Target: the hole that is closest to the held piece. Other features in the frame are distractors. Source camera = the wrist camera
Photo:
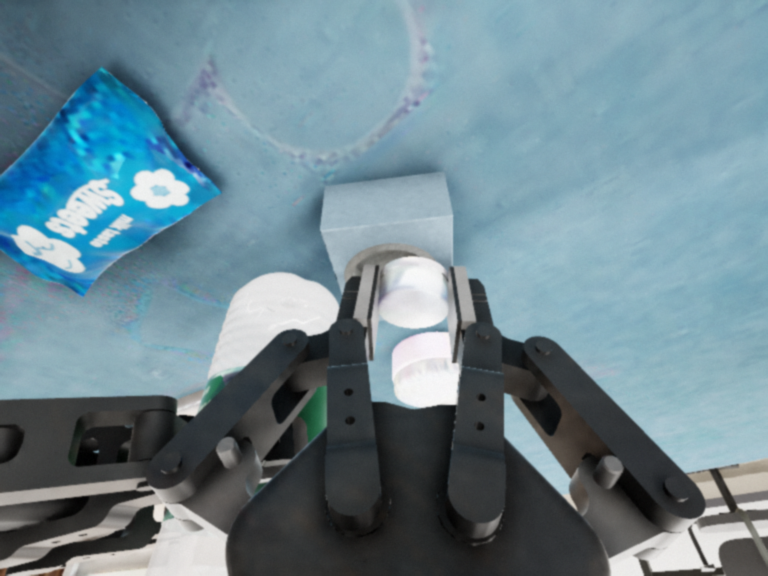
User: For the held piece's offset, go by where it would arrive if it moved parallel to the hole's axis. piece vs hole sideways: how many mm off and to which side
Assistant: 10.0 mm, right

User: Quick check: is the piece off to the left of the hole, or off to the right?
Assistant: It's off to the right.

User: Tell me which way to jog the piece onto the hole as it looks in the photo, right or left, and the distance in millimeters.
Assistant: Left, 10.0 millimeters

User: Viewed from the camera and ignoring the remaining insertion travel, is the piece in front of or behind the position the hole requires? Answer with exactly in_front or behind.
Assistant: in_front

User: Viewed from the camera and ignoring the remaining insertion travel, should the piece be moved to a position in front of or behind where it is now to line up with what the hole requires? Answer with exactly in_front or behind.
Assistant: behind

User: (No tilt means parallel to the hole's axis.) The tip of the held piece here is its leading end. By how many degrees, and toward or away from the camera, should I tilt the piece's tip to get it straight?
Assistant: 2 degrees, away from the camera.

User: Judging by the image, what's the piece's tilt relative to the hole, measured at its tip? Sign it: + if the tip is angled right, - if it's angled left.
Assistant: 6°

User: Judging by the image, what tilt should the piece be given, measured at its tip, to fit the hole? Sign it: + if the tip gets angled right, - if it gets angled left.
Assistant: -6°
